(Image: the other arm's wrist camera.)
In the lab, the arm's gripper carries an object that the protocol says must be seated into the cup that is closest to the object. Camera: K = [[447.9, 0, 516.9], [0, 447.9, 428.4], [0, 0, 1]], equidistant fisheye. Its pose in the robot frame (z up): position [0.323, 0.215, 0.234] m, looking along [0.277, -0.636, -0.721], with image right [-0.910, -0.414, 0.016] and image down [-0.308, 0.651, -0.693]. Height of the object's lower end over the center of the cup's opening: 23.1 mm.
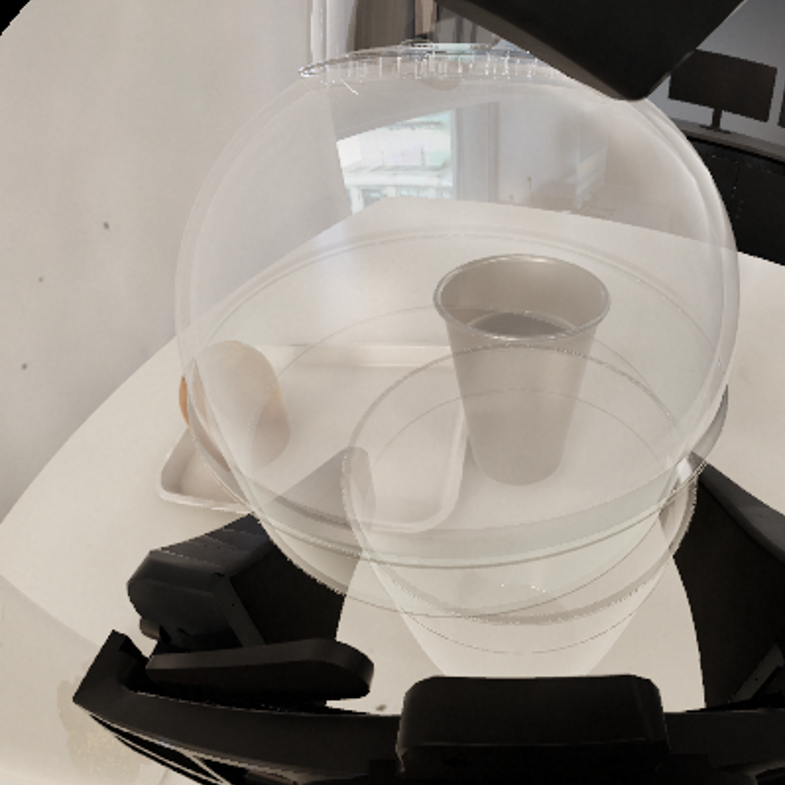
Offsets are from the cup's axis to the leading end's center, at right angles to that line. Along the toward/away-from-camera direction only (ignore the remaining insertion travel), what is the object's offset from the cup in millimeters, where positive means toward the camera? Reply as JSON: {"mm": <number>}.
{"mm": 9.5}

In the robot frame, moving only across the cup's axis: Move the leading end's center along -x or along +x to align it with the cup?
-x

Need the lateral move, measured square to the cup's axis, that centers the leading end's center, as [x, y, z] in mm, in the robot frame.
[-6.7, -14.3, 0.0]

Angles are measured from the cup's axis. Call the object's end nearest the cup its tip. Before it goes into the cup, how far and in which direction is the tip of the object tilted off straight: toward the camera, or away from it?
3° toward the camera

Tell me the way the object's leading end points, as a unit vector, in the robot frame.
[0.03, 0.07, -1.00]

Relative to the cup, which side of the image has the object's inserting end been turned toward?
Left

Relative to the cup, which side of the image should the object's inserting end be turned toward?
Right

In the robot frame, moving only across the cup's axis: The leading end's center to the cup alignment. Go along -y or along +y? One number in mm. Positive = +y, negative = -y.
-14.3
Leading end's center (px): (457, 408)
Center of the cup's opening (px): (520, 449)
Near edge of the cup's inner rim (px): (534, 616)
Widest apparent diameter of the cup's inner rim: 341 px
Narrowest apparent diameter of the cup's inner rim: 268 px
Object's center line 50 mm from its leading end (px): (462, 119)
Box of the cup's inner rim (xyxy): [348, 347, 689, 616]
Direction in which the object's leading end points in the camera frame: [-0.08, 0.73, 0.68]
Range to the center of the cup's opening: 10.6 cm
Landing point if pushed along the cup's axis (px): (466, 483)
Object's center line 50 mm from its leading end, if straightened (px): (435, 122)
